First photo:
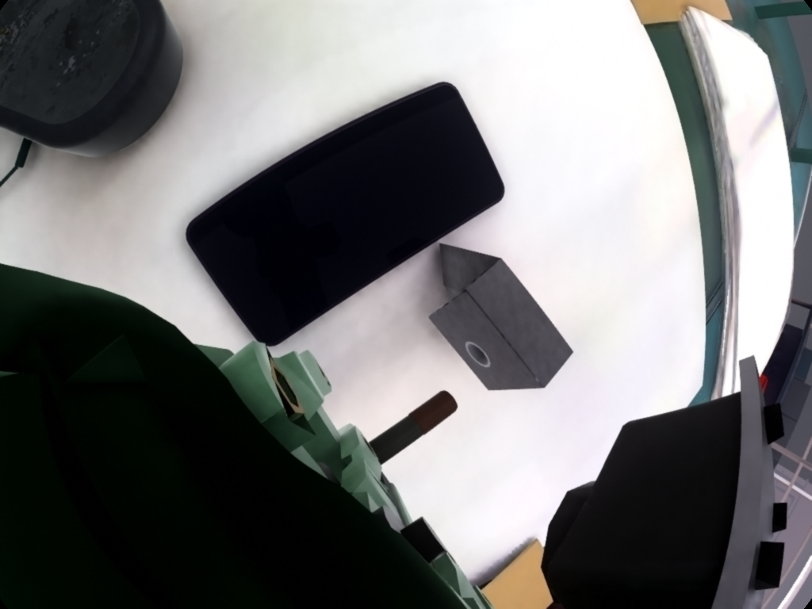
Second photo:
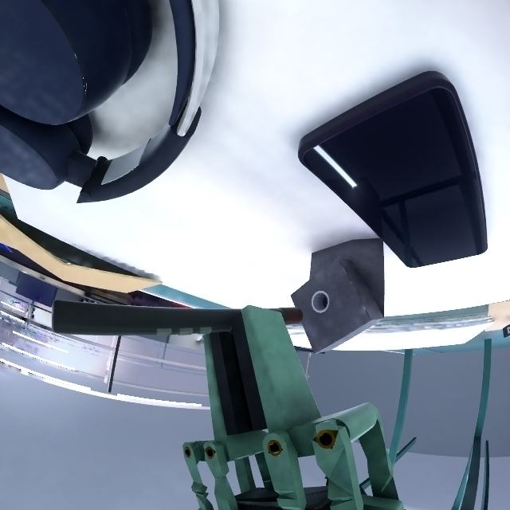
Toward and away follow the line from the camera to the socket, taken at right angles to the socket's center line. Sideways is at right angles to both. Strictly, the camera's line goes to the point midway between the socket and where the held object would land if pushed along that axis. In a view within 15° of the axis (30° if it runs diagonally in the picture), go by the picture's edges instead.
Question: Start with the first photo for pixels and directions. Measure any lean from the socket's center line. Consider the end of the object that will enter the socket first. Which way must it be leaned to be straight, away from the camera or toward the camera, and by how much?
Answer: Toward the camera, 8°
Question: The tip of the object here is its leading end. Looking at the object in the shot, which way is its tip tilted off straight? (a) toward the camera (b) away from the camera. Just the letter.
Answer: b
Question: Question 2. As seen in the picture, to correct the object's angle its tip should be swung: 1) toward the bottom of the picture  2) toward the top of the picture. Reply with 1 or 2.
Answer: 2
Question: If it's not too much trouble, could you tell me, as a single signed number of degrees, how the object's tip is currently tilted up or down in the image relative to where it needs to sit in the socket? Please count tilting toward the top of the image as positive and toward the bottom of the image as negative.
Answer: -6°
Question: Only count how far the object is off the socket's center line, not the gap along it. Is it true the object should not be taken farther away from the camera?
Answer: No
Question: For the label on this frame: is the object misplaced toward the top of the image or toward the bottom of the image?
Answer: Bottom
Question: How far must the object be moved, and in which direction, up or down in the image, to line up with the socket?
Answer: 6.2 mm up
